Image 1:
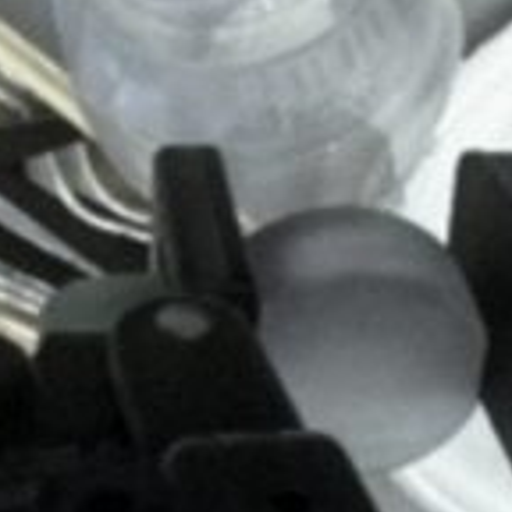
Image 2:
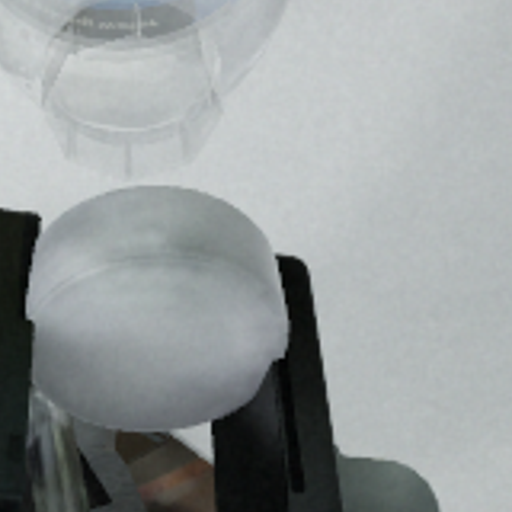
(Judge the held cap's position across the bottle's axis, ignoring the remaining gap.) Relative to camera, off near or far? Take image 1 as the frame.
Near
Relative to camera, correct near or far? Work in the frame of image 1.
Far
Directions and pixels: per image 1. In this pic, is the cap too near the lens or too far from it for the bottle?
Too near
